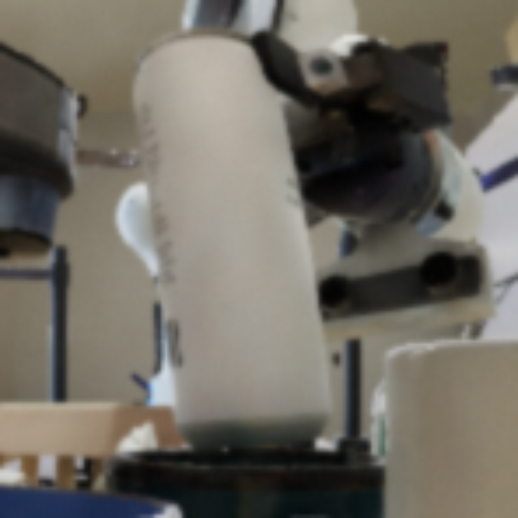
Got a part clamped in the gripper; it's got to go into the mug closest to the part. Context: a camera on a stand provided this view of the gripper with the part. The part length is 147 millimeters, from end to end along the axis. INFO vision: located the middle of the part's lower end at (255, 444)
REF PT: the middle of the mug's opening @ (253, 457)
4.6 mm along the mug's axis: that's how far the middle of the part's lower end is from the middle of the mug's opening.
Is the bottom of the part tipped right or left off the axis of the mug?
right

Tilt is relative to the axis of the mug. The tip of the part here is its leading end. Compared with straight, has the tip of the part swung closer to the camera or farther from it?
closer

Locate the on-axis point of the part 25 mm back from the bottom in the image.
(249, 371)

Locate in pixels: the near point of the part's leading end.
(255, 446)

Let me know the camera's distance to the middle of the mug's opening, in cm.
22.1 cm

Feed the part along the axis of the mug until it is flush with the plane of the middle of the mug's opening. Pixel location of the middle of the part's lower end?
(255, 457)

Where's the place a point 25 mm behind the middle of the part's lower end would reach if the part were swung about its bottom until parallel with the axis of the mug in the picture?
(256, 371)
